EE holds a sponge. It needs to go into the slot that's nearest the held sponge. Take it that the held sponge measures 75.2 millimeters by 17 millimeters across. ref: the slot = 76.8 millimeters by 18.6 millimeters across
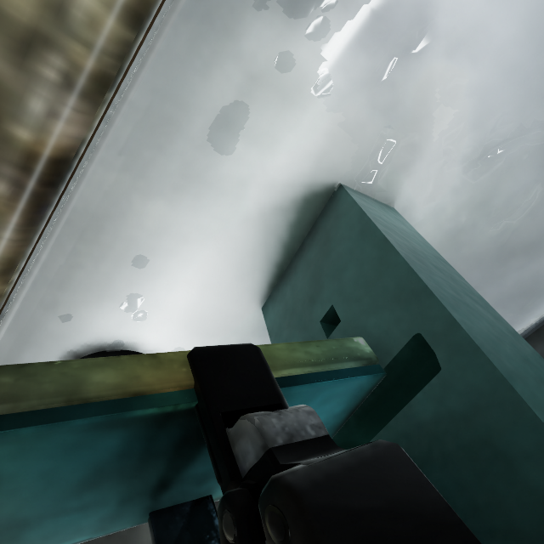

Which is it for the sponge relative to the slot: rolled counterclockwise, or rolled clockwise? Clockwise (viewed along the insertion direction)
Clockwise

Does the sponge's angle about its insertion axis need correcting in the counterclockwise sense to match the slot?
Yes.

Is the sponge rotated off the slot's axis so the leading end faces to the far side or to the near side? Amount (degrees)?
3° to the far side

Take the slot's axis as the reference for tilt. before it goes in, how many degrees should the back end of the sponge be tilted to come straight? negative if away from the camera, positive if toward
-3°

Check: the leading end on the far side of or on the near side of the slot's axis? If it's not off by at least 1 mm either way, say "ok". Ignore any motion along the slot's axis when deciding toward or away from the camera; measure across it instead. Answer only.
Far side

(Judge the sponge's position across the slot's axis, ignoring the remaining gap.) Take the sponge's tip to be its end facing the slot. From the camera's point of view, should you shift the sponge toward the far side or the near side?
The near side

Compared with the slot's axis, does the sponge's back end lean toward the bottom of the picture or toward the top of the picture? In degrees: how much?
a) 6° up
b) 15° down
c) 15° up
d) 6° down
b

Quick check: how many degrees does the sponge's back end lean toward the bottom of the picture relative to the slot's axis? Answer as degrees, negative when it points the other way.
+15

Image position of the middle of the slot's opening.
(371, 409)

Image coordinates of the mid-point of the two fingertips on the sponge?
(186, 404)

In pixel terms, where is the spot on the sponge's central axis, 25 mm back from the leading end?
(279, 422)

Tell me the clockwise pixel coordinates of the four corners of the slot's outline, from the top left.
(418, 329), (444, 366), (330, 480), (317, 441)

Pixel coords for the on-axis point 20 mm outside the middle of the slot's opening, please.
(333, 404)

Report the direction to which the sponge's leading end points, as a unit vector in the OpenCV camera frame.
[0.84, 0.03, 0.54]

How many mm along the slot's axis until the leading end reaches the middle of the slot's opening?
16.3 mm

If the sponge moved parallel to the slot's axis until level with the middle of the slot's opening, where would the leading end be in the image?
(360, 415)

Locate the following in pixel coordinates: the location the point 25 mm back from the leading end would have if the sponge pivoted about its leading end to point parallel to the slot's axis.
(278, 404)
